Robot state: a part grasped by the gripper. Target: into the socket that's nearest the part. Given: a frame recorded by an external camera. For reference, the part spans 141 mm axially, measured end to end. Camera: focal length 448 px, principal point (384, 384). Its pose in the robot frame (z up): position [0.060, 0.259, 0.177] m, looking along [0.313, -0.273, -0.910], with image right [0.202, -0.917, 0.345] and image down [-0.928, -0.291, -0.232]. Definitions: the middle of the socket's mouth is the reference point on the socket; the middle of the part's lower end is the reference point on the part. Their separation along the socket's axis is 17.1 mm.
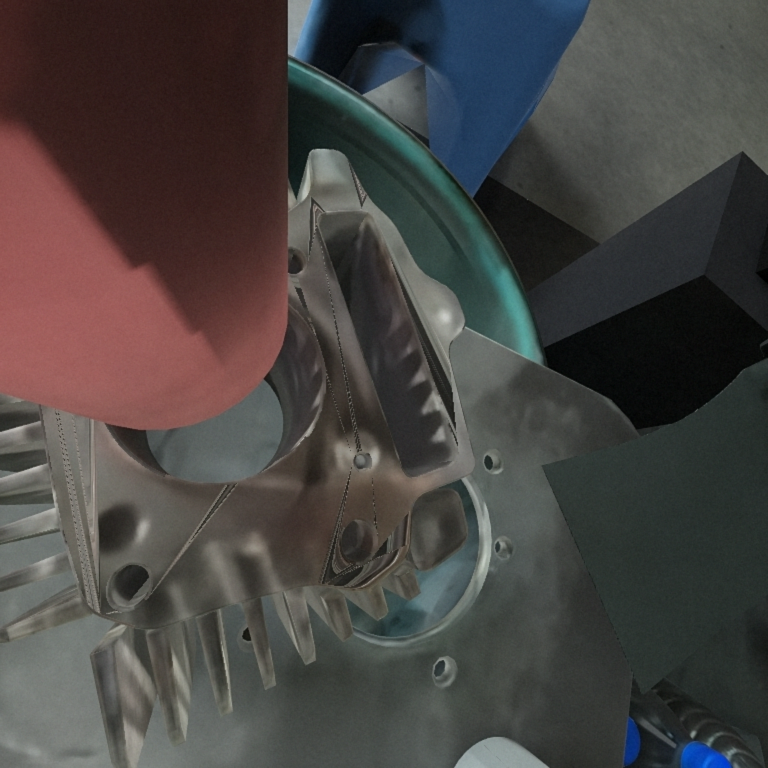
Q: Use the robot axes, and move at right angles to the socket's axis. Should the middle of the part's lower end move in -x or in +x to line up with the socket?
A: -x
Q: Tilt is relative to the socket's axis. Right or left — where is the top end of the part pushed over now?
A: It is pushed over to the left.
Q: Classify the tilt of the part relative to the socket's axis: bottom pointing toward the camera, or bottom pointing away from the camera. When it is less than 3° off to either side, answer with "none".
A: none
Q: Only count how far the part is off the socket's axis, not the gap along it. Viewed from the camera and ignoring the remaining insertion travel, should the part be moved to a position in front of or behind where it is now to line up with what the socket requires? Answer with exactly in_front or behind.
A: in_front
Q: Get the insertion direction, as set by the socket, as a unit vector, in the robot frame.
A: [0.00, 0.00, -1.00]
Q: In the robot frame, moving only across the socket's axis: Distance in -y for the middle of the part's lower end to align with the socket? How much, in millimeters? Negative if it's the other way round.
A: 12.4
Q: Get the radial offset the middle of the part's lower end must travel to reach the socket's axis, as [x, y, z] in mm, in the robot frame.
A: [-5.2, -12.4, 0.0]
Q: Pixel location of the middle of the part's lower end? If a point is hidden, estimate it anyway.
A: (162, 307)
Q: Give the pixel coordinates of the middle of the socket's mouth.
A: (220, 375)
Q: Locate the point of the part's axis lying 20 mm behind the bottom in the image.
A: (124, 256)
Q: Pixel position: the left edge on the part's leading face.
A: (21, 322)
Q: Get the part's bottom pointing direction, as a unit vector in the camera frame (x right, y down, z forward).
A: [-0.20, 0.21, 0.96]
